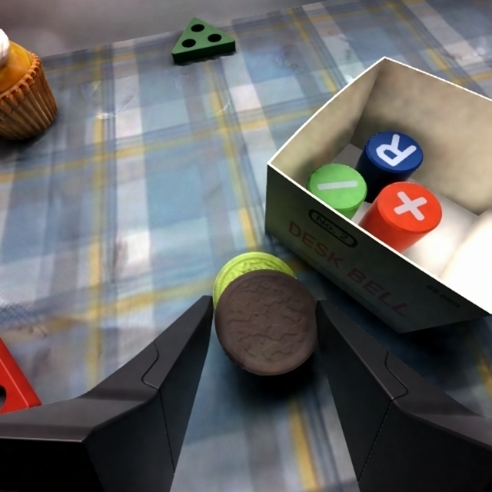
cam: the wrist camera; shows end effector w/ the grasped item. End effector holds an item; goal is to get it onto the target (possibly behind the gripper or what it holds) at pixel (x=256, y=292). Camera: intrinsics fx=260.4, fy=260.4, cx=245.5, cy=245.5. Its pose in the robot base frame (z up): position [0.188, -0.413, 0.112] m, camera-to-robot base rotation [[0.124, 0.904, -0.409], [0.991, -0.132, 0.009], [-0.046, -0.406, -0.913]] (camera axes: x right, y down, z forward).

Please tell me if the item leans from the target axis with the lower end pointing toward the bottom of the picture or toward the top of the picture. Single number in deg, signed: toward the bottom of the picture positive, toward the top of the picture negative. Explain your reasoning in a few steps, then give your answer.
Lower end at (266, 320)
10 mm back along its center line: (267, 313)
If it were straight, that would be at (267, 316)
The difference has a component of 2.9 px toward the top of the picture
At about 2.49 px/mm, that's 2.9 / 2.49 = 1.2 mm
Its rear end leans asin(1.2 / 10) = 7° that way, so its lower end points toward the bottom of the picture
=> 7

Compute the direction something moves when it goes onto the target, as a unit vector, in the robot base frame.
[0.00, 0.00, -1.00]

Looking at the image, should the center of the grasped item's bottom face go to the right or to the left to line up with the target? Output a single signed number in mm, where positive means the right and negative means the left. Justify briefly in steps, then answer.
Lower end at (266, 320), target at (256, 292)
Gap along the axis ≈ 10.5 mm
Pushed straight on, it lands at (265, 323)
Its miss has a component of 8.1 px to the right
Scale that way ≈ 2.03 px/mm
Offset = 8.1 / 2.03 = 4.0 mm
=> -4.0

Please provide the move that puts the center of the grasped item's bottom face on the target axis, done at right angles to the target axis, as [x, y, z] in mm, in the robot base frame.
[-15.6, -2.1, 0.0]

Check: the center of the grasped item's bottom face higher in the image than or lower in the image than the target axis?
Lower

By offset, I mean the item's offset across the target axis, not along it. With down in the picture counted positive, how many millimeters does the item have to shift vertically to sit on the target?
-15.2 mm

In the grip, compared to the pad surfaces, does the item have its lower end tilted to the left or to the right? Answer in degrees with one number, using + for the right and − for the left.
0

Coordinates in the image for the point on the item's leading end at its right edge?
(317, 320)

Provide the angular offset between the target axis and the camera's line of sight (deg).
14

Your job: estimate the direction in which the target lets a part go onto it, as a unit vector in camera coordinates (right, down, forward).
[0.05, 0.41, 0.91]

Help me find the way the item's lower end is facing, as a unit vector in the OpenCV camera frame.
[0.01, 0.51, 0.86]
